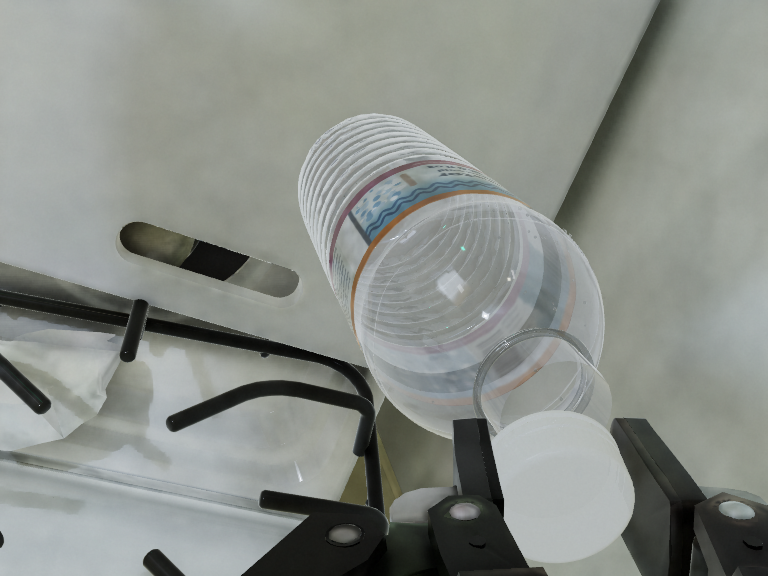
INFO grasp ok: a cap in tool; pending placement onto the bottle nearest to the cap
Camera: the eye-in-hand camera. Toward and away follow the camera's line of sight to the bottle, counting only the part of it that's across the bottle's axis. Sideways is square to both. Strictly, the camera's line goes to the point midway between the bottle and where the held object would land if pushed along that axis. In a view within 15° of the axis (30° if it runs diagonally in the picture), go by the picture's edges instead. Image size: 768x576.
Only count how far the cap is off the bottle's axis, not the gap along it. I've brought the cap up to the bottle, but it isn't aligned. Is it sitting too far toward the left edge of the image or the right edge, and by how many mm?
The left edge, 8.2 mm

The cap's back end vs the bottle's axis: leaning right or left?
Left

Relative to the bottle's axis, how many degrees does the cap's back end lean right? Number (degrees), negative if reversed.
-11

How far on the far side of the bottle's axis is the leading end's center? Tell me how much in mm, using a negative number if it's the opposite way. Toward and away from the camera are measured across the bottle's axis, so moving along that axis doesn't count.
6.3
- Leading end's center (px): (549, 469)
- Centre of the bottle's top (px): (536, 389)
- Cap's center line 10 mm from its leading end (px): (560, 501)
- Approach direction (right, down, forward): [-0.22, -0.36, 0.91]
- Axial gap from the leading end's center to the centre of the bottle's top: 15.5 mm
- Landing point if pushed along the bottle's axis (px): (521, 429)
